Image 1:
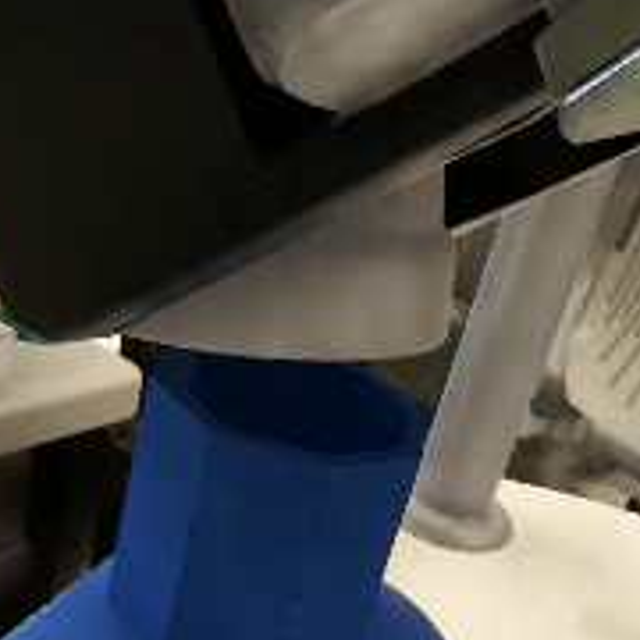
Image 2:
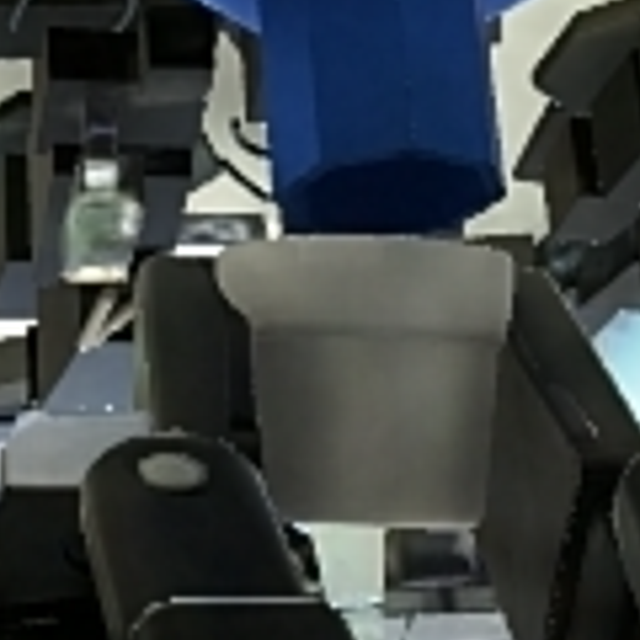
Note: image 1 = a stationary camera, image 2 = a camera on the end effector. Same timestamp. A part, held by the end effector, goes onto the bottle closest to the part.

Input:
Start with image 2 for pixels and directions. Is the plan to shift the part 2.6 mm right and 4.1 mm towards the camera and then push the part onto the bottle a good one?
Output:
Not yet. Tilt the part's rear end 6° right and 13° towards the camera, pivoting on its leading end. Then make that move, and push it straight on.
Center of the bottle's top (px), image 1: (299,396)
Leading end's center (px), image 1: (270,321)
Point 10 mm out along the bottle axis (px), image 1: (334,263)
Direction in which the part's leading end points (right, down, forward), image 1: [-0.12, 0.94, 0.32]
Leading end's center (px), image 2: (364,255)
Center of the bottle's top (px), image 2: (390,197)
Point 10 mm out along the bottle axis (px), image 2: (400,309)
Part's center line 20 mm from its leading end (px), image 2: (358,490)
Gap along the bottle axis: 3.4 mm
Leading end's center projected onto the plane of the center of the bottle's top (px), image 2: (361,217)
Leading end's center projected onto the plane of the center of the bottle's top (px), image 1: (260,365)

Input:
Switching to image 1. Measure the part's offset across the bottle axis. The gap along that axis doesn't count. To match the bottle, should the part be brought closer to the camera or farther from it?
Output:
Closer

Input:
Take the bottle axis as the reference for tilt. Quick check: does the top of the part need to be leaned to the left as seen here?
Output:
No.
